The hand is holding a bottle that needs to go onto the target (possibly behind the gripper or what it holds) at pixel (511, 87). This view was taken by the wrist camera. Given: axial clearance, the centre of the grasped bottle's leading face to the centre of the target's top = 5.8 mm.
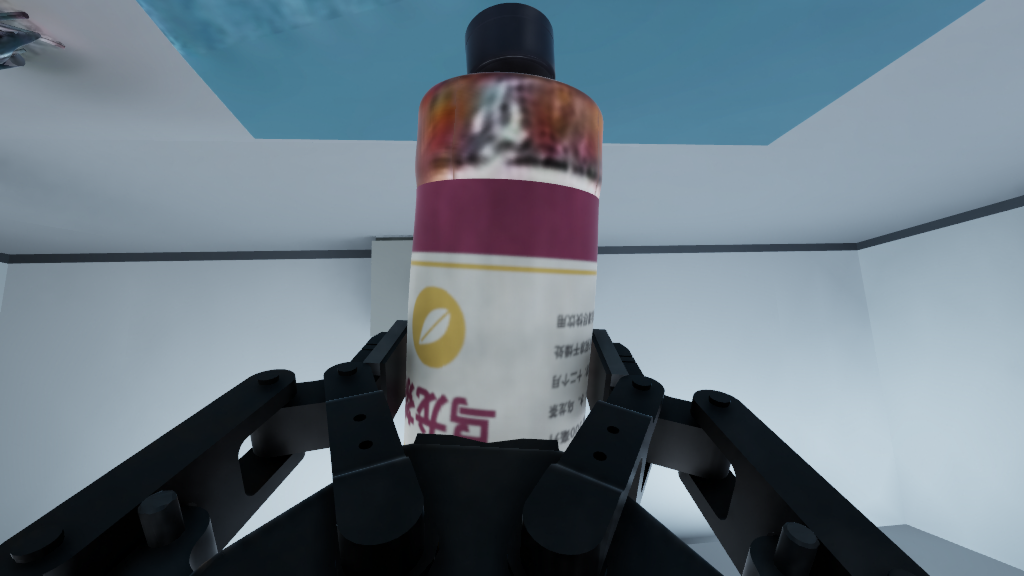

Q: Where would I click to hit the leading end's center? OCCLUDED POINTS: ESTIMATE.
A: (511, 108)
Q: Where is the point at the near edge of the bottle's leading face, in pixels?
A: (507, 66)
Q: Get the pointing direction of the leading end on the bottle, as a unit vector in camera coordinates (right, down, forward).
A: [0.06, -1.00, -0.06]
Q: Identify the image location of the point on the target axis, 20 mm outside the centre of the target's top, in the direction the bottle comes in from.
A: (513, 141)
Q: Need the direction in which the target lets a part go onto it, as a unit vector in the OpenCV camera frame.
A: [-0.04, -0.99, 0.16]
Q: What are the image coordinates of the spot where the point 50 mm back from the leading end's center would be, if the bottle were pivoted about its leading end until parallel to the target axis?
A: (517, 247)
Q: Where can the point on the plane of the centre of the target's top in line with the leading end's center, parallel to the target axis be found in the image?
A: (510, 93)
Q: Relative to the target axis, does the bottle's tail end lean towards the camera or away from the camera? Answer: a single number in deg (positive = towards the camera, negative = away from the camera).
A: -12
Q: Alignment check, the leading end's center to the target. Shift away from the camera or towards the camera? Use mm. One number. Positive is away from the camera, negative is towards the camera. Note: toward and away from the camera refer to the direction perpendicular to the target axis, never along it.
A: -3.0
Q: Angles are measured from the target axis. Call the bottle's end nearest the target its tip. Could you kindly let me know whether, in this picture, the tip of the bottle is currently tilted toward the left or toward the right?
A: The tip is tilted toward the right.
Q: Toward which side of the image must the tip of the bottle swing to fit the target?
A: Left
